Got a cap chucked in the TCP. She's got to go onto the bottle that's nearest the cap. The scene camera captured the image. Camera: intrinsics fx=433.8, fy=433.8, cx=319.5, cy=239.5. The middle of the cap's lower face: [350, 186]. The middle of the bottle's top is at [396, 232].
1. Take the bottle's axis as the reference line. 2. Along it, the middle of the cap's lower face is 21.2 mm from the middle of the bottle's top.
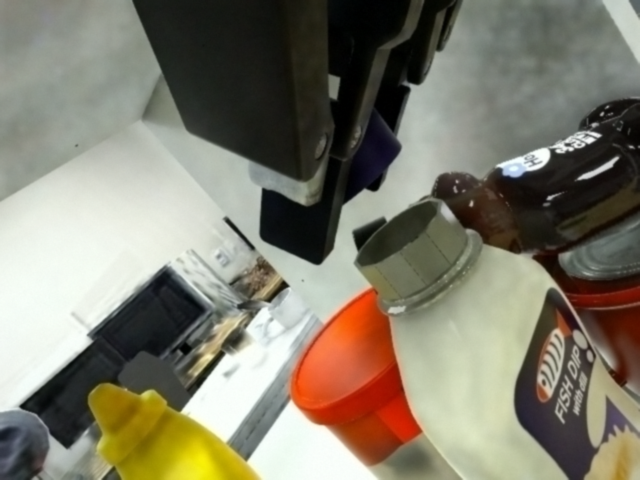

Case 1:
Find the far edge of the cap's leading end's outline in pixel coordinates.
[345, 179]

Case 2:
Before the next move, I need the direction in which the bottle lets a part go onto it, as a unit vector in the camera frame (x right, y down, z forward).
[0.64, 0.74, 0.19]

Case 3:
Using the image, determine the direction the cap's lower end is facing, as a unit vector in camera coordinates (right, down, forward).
[0.62, 0.76, 0.21]

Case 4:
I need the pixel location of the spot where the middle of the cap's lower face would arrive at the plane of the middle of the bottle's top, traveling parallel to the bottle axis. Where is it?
[390, 236]

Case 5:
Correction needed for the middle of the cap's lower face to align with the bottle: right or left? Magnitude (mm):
2.0 mm right

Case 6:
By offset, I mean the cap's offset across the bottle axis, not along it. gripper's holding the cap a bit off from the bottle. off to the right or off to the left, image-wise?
to the left

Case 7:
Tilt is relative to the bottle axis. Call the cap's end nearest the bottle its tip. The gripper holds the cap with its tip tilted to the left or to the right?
The tip is tilted to the left.

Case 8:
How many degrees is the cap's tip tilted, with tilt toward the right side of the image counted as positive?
-1.6°

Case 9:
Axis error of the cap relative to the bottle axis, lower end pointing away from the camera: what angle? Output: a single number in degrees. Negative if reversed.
+0.6
